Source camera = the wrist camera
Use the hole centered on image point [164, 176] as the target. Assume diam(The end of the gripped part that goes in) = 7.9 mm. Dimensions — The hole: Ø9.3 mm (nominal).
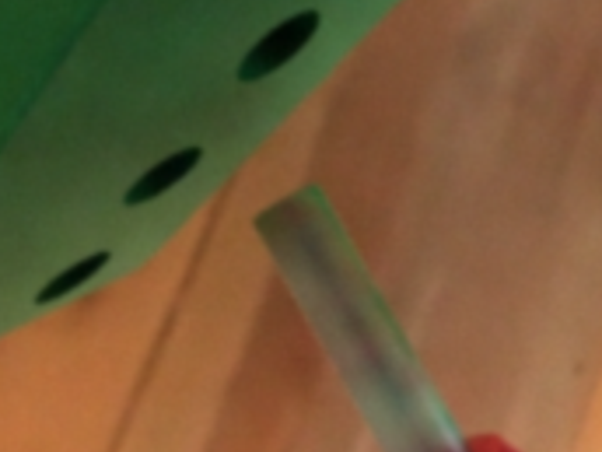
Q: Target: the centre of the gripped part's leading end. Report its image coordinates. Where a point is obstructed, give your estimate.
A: (284, 202)

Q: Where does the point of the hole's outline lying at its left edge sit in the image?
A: (125, 205)

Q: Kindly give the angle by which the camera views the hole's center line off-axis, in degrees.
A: 74°

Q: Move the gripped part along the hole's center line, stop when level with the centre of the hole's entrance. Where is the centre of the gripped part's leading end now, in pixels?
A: (225, 129)

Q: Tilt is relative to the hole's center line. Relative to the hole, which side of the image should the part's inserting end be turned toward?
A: Left

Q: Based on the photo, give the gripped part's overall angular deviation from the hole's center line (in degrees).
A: 9°
